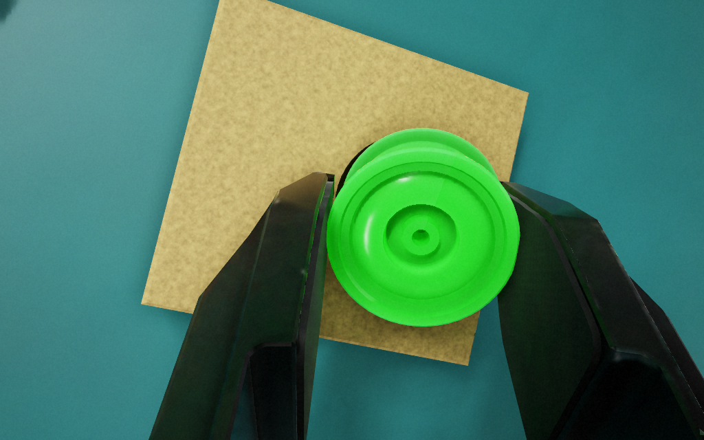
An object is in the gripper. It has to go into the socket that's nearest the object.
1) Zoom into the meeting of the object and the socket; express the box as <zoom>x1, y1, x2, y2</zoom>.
<zoom>260, 40, 580, 360</zoom>
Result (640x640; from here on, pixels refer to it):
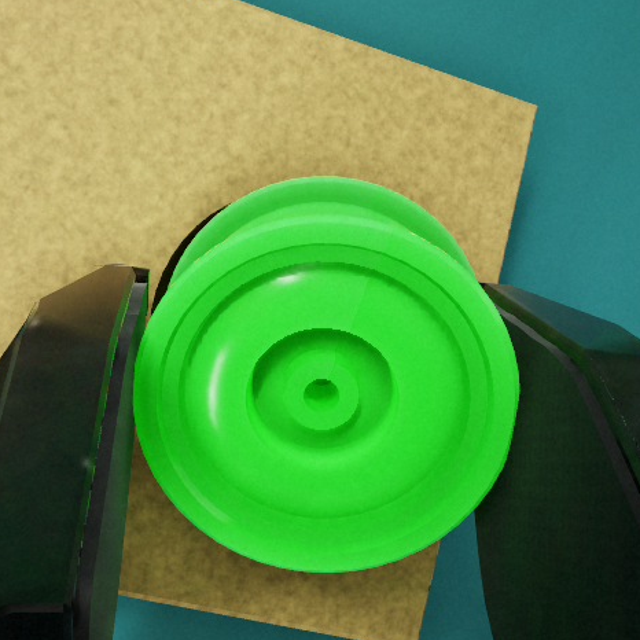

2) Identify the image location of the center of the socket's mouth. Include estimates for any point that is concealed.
(290, 336)

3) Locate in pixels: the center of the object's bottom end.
(320, 334)

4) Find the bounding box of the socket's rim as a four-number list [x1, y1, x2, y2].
[149, 190, 422, 481]

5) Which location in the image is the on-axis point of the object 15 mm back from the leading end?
(321, 384)

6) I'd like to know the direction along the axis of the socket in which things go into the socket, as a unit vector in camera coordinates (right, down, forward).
[-0.26, -0.01, 0.97]

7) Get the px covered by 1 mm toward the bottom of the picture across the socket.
8.4

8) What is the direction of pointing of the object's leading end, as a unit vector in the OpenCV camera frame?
[0.12, -0.33, 0.94]

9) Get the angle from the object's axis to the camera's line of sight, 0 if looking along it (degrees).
18

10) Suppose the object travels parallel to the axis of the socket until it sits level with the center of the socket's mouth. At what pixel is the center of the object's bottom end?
(278, 336)

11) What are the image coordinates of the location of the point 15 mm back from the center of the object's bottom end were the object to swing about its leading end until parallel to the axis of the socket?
(382, 332)

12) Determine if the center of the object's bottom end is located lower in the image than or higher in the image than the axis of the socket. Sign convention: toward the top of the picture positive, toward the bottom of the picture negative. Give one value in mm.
0.1

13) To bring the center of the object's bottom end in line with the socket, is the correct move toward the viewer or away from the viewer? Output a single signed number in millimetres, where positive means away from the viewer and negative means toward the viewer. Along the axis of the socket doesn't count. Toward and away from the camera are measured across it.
1.6

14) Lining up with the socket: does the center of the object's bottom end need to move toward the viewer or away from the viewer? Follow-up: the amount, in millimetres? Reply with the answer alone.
1.6 mm away

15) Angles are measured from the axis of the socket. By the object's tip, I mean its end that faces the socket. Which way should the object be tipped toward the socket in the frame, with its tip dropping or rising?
dropping

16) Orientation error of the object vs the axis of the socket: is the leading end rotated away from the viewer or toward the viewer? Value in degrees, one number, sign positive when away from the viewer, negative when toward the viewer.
23

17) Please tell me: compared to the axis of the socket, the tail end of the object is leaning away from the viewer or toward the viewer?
Toward
